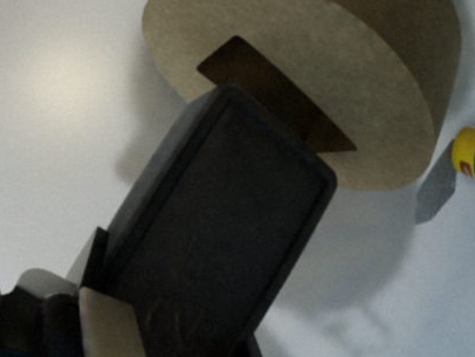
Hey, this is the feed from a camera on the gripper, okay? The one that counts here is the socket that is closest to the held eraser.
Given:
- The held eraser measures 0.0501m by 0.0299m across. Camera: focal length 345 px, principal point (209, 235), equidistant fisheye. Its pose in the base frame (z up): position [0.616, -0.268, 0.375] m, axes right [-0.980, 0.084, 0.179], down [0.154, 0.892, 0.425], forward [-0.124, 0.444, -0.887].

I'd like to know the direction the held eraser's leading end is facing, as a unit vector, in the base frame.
[-0.65, -0.69, -0.32]

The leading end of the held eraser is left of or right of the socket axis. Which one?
right

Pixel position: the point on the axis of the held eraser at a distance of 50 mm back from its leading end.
(186, 266)

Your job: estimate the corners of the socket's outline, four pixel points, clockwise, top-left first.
(194, 68), (237, 33), (359, 150), (298, 154)

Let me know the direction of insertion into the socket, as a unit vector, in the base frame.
[-0.64, -0.69, -0.34]

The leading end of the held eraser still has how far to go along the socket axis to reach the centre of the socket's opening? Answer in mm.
12 mm

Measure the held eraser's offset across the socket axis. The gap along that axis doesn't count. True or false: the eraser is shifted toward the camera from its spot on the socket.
True

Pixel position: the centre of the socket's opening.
(274, 104)

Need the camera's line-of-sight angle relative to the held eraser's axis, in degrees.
68°

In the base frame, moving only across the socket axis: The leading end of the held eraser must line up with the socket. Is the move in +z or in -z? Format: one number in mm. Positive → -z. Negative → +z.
3

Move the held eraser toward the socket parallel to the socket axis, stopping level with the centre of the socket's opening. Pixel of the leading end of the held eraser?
(283, 106)

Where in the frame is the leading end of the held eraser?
(267, 133)
